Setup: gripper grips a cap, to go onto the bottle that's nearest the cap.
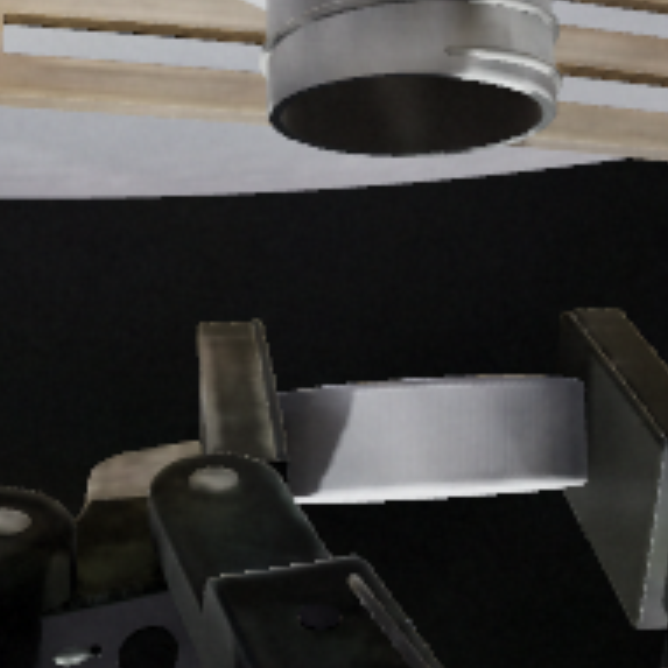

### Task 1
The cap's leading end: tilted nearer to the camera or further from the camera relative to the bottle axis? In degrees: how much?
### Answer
1° nearer
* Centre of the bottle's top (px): [412, 118]
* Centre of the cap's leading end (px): [415, 396]
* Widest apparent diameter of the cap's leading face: 344 px
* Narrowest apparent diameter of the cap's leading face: 32 px
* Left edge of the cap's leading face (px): [244, 406]
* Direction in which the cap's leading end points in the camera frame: [-0.03, -0.98, 0.21]
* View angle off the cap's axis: 85°
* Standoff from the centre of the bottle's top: 32.8 mm
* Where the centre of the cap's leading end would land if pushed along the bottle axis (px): [411, 123]
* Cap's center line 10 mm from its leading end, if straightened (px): [415, 482]
